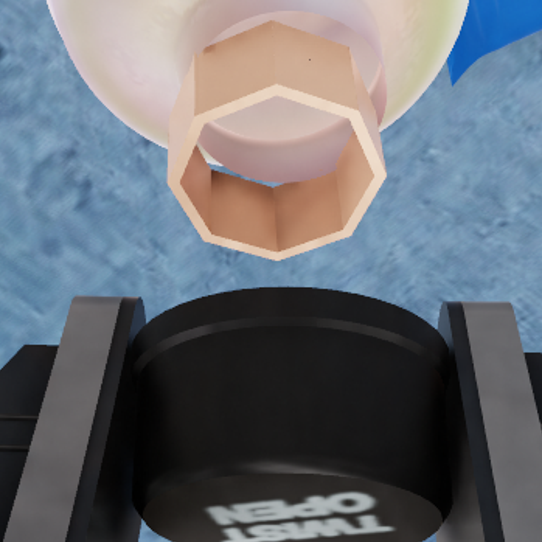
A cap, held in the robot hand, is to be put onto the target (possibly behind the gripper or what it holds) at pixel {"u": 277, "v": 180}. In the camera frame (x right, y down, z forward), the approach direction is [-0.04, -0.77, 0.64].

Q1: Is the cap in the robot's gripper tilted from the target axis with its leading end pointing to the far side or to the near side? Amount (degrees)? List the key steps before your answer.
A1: If it were straight, the cap would be seen about 48° from end-on
It's seen about 65° from end-on
Its tail end leans 65 - 48 = 17° to the far side, so its leading end points to the near side
Answer: 17° to the near side
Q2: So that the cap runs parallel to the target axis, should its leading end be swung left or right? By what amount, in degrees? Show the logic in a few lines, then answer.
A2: Leading end at [289, 364]
10 mm back along its center line: [288, 455]
If it were straight, that would be at [295, 440]
The difference has a component of 7.9 px left
At about 10.12 px/mm, that's 7.9 / 10.12 = 0.8 mm
Its tail end leans asin(0.8 / 10) = 5° that way, so its leading end points right
Answer: 5° left
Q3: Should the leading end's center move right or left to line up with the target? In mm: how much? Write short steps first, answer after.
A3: Leading end at [289, 364], target at [277, 180]
Gap along the axis ≈ 33.7 mm
Pushed straight on, it lands at [275, 161]
Its miss has a component of 0.5 px left
Scale that way ≈ 8.04 px/mm
Offset = 0.5 / 8.04 = 0.1 mm
Answer: 0.1 mm right
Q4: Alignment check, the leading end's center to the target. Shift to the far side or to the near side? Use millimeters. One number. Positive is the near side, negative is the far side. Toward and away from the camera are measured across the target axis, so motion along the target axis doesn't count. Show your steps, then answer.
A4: Leading end at [289, 364], target at [277, 180]
Gap along the axis ≈ 33.7 mm
Pushed straight on, it lands at [275, 161]
Its miss has a component of 19.1 px to the near side
Scale that way ≈ 6.48 px/mm
Offset = 19.1 / 6.48 = 2.9 mm
Answer: -2.9
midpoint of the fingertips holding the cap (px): [289, 401]
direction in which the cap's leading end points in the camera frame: [0.02, -0.92, 0.39]
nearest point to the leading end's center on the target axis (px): [291, 383]
